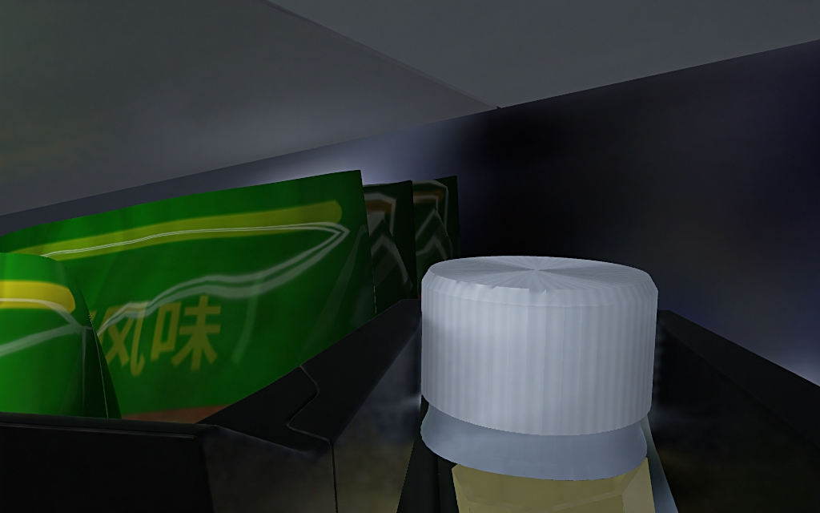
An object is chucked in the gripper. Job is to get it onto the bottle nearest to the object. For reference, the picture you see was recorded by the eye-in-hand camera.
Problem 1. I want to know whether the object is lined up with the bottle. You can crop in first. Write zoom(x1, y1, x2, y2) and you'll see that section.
zoom(320, 83, 750, 513)
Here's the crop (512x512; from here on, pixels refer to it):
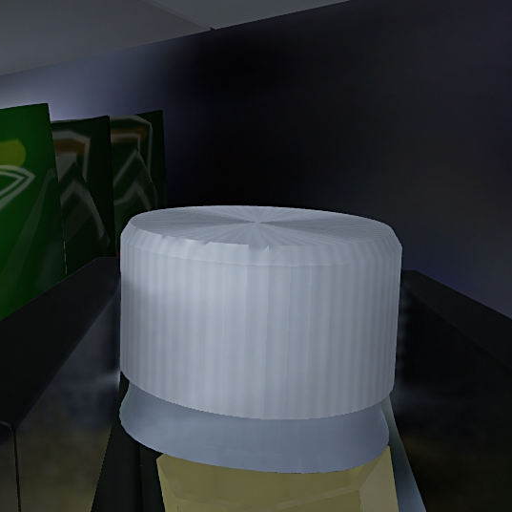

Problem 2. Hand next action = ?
Tilt the object's rear end 11 deg left, pivoting on its leading end. Shift the object 1.3 mm right and 2.5 mm closer to the camera. Then push it straight on.
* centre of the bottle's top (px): (267, 453)
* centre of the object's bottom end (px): (250, 409)
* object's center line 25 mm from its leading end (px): (256, 232)
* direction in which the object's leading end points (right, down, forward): [-0.01, 0.99, 0.13]
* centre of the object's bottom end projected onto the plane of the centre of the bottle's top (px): (256, 446)
